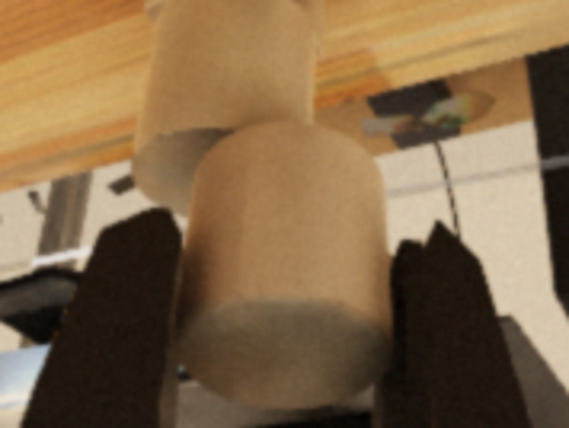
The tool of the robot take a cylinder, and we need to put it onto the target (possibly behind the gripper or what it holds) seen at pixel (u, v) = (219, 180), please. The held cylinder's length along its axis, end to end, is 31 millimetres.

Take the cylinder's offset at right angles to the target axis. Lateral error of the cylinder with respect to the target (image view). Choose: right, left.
Right

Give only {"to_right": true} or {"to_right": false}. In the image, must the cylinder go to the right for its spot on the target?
{"to_right": false}

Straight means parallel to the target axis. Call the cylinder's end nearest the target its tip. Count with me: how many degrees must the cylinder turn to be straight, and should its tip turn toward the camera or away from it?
10.8 degrees, toward the camera.

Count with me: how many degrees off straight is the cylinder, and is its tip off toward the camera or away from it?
10.8 degrees, away from the camera.

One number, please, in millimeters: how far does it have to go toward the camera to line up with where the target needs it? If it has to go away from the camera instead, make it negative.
-5.3 mm

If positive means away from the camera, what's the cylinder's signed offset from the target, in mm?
-5.3 mm

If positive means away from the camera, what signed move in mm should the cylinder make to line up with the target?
+5.3 mm
